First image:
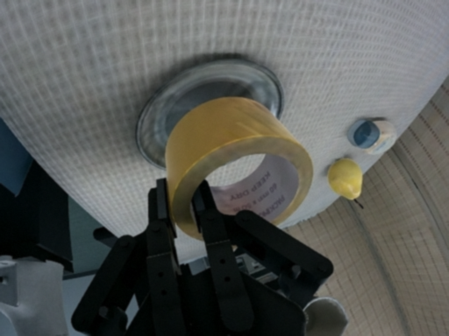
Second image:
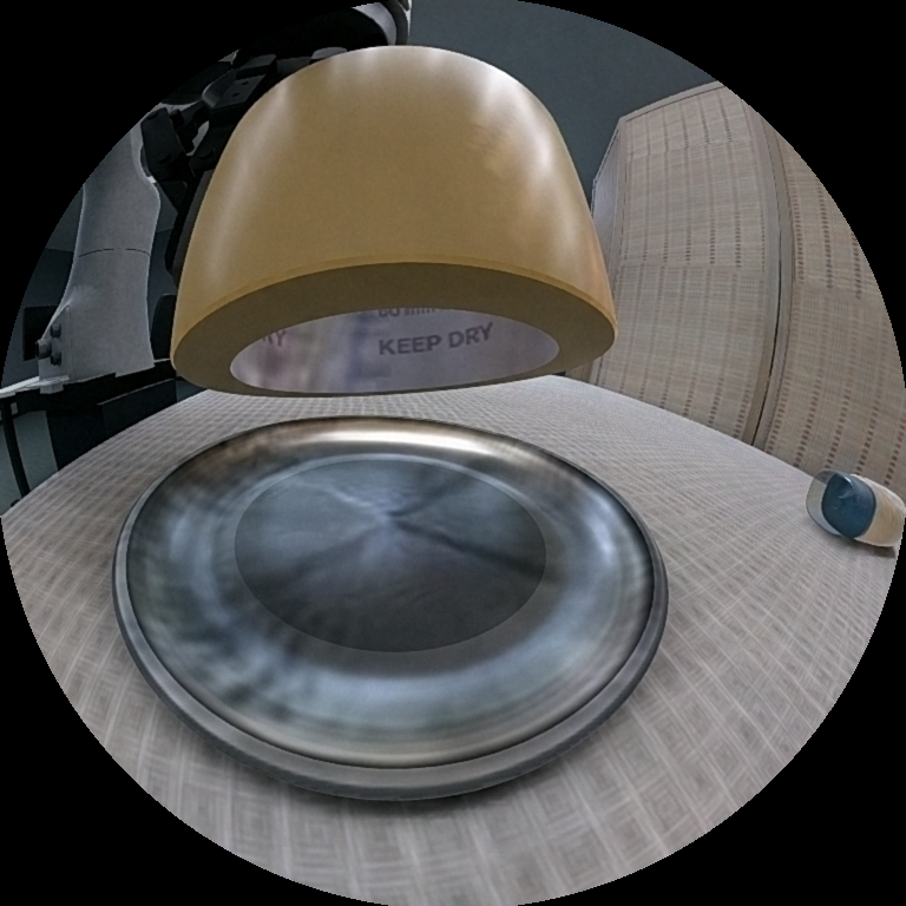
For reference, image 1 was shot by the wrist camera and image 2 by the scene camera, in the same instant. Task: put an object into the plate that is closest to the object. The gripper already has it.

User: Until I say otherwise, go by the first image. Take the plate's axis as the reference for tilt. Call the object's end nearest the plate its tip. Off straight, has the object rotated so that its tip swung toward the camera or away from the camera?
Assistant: Away from the camera

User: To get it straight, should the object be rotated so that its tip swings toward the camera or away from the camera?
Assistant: Toward the camera

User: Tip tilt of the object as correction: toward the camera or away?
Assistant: As correction, the tip should be tilted 19° toward the camera.

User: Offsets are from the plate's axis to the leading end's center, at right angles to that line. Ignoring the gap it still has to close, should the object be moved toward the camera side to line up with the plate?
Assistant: No

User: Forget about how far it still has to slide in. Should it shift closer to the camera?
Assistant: No

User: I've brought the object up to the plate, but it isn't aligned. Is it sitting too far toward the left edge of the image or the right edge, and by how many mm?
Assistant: The left edge, 0.7 mm

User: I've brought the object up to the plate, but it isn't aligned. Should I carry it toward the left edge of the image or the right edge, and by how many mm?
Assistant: The right edge, 0.7 mm

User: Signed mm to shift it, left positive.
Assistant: -0.7 mm
